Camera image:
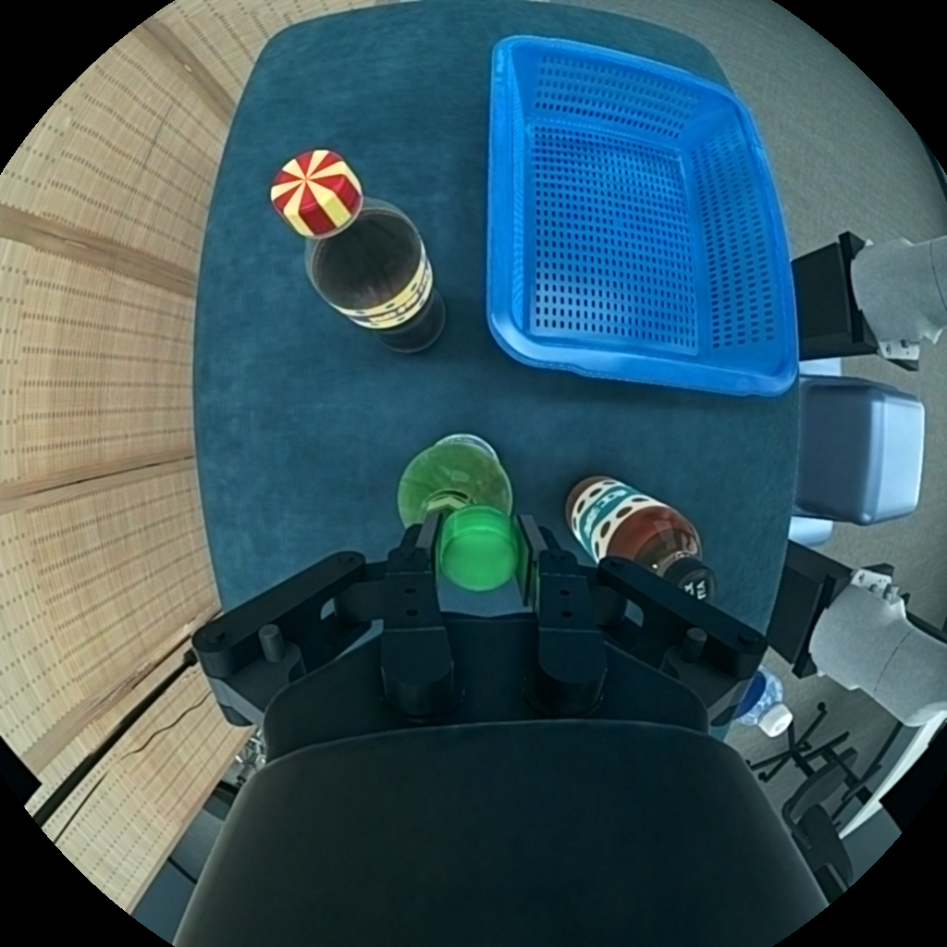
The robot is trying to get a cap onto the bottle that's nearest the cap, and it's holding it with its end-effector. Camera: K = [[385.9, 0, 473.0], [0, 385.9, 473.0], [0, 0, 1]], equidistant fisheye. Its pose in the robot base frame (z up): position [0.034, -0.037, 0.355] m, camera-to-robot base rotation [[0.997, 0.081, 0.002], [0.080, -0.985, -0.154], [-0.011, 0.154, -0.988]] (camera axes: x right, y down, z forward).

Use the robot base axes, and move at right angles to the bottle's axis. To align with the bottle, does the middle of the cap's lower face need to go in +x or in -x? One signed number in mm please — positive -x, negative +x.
14
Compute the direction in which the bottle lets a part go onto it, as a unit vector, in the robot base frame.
[0.00, 0.00, -1.00]
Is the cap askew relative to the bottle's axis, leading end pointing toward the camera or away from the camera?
toward
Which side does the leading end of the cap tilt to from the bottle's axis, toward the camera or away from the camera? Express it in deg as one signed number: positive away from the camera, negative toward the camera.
-13
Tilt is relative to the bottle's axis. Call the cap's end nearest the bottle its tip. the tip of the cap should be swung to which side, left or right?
right
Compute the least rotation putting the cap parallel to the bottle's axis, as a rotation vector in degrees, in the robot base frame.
[-13, -1, 0]
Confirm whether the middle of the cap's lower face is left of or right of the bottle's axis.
right
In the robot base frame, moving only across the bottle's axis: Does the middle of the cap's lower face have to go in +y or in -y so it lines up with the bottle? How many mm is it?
1 mm -y
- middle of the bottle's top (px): (446, 532)
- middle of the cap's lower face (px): (479, 536)
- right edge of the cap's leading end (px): (515, 540)
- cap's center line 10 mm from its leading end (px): (479, 550)
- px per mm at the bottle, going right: 2.4
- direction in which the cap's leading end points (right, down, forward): [0.00, -0.38, 0.93]
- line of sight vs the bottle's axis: 18 degrees
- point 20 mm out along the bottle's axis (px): (441, 548)
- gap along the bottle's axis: 5 mm
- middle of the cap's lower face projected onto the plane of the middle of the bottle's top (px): (478, 533)
